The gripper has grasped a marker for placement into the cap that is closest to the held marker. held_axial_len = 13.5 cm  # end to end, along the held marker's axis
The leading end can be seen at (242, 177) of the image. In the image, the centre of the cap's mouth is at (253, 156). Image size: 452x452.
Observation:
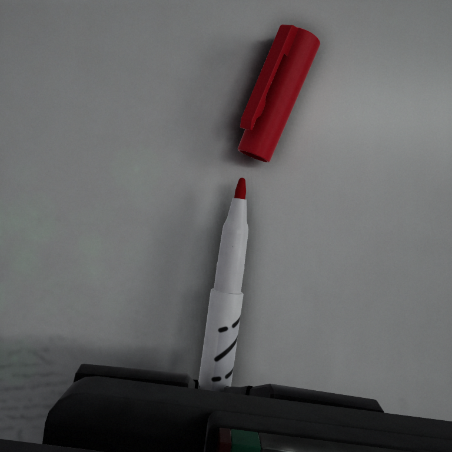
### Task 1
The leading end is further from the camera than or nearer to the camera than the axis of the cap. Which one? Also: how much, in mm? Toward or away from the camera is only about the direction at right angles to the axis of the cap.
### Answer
Can't tell exactly from this view: probably between 11.0 mm nearer and 1.0 mm further. A closer look or another angle would help.

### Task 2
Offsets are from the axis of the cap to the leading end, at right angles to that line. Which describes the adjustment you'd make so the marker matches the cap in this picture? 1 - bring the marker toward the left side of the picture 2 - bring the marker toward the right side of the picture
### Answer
2

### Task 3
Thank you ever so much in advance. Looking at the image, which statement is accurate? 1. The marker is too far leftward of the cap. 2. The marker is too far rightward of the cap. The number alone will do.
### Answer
1

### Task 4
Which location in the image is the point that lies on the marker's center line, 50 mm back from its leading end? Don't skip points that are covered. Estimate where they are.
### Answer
(220, 338)

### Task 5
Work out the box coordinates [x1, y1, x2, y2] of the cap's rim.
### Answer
[239, 150, 267, 161]

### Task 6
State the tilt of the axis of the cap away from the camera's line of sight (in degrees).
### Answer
83°

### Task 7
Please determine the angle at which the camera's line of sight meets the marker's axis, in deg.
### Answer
84°

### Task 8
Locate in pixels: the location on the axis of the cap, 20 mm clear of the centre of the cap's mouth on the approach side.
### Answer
(229, 215)

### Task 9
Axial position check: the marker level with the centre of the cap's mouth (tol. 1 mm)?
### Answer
No

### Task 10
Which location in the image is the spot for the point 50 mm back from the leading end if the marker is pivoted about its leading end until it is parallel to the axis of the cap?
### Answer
(181, 327)

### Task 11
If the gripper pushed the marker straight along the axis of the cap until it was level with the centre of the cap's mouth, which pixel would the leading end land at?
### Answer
(251, 154)
